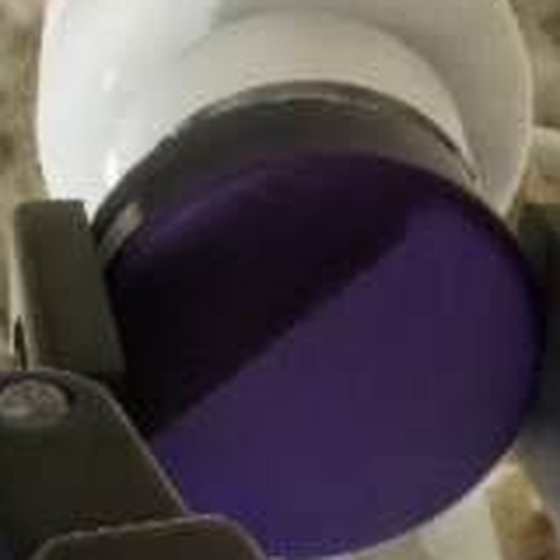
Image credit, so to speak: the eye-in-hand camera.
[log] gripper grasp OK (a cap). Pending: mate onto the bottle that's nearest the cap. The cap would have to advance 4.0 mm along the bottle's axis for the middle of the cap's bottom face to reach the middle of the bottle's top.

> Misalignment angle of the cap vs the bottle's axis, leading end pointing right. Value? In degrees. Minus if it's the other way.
-8
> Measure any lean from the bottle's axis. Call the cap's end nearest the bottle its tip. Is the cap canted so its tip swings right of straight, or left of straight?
Left
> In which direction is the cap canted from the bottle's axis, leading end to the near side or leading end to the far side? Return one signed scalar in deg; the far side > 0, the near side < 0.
3
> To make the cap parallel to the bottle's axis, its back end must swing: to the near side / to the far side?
Far side
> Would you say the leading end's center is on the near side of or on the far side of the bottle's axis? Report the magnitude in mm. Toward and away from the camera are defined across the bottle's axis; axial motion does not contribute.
Far side, 2.8 mm
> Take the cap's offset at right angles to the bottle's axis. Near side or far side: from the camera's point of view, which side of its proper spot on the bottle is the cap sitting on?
Far side
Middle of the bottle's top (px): (299, 246)
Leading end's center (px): (281, 297)
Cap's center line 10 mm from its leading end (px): (305, 351)
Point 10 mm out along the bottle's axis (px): (307, 304)
